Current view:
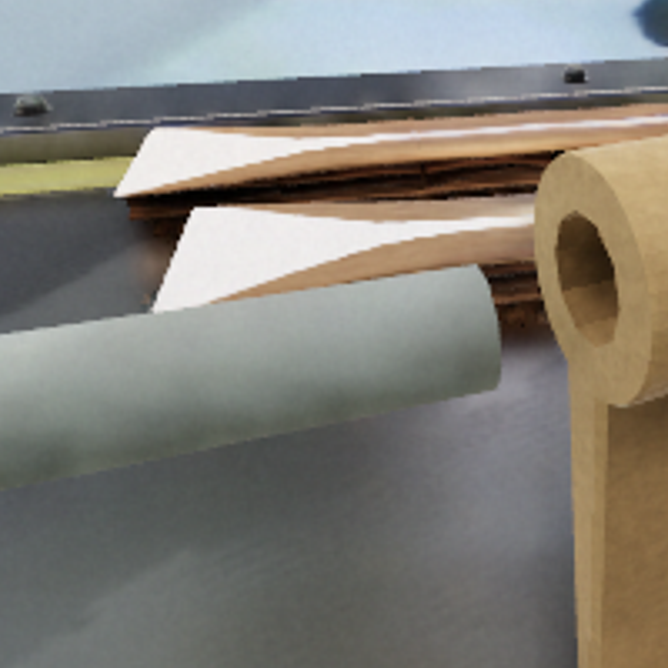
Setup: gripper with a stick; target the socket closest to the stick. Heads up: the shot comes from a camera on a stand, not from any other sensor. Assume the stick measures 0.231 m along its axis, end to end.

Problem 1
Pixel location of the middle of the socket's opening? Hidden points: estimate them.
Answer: (585, 278)
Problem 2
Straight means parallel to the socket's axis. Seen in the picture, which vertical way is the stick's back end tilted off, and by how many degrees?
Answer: Up, 4°
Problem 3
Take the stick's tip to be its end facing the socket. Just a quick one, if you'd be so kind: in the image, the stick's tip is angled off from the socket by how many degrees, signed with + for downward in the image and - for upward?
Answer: +4°
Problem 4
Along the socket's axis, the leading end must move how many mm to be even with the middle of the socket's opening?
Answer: 9.0 mm
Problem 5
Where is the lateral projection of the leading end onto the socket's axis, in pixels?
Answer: (499, 298)
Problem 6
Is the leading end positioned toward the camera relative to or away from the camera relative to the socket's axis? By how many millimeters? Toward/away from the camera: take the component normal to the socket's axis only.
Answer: Away, 7.4 mm
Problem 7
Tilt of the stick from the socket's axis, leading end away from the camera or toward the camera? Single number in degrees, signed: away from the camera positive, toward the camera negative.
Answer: -3
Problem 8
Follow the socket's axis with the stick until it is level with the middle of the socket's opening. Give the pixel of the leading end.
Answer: (562, 308)
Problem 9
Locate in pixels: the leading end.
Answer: (482, 328)
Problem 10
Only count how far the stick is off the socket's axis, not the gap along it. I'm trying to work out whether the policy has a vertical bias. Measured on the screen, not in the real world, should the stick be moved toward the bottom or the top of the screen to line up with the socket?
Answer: Top
